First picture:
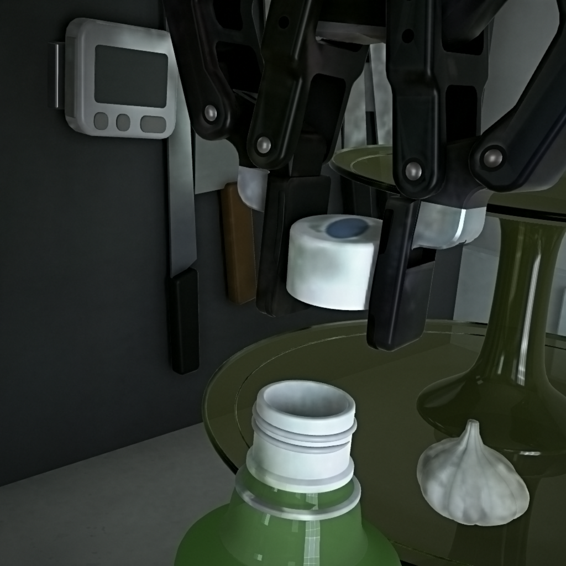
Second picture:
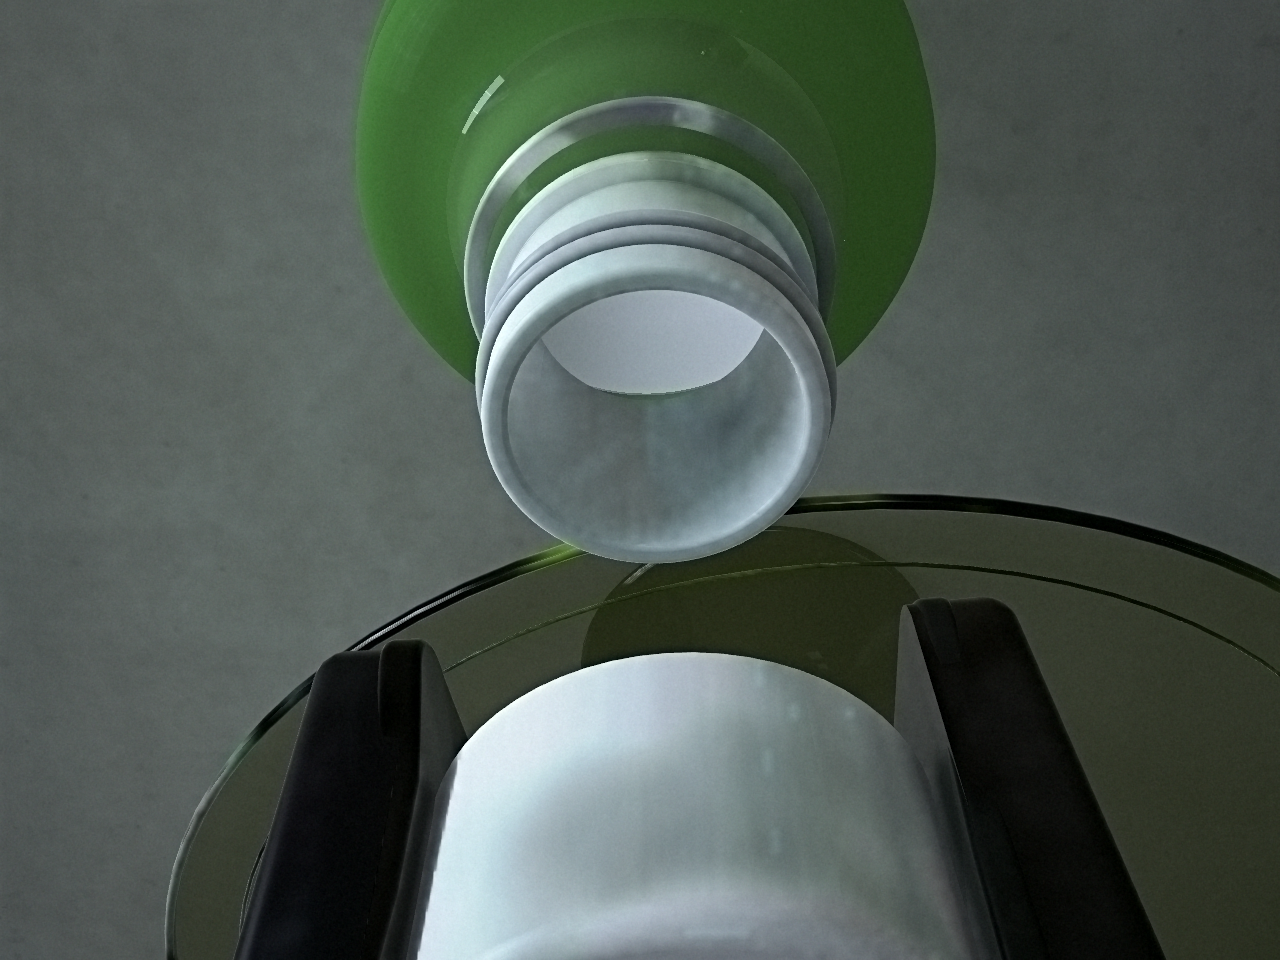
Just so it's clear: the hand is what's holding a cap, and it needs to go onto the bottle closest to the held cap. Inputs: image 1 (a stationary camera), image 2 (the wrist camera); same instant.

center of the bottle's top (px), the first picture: (306, 398)
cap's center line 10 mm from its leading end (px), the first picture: (345, 253)
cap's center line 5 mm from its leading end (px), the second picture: (686, 918)
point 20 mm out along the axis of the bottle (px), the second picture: (667, 609)
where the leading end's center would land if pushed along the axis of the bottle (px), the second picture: (665, 563)
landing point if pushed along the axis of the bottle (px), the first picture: (333, 385)
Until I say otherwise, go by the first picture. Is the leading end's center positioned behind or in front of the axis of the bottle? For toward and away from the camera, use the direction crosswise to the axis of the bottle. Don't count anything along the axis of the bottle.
behind
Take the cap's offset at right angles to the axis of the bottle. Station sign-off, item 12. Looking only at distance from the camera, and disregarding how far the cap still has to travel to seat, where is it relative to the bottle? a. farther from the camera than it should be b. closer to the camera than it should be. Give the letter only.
a
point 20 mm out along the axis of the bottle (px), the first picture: (313, 325)
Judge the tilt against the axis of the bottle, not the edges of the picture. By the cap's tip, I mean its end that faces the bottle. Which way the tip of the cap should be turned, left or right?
It should be turned to the left.
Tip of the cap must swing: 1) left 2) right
1
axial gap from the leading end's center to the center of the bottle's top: 27.2 mm
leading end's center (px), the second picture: (683, 847)
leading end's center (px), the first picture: (343, 289)
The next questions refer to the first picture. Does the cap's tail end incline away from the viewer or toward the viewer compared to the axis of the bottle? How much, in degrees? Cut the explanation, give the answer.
4 degrees toward
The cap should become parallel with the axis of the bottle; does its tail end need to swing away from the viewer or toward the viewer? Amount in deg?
4 degrees away
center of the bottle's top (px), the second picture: (656, 430)
